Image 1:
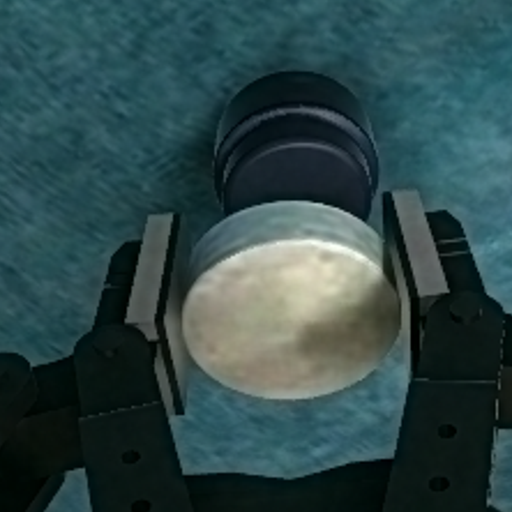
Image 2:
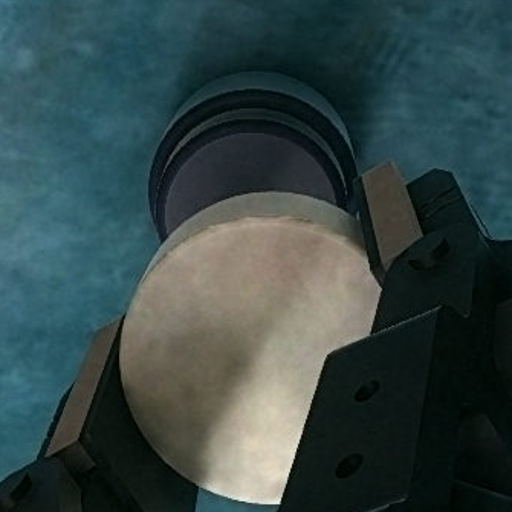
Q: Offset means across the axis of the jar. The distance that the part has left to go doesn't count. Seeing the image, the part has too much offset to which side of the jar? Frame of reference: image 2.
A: The right
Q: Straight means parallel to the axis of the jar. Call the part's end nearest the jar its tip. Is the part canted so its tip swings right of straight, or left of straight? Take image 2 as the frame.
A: Right
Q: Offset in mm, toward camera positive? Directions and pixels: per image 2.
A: -3.5 mm
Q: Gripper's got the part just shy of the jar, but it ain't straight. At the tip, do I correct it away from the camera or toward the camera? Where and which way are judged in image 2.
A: Toward
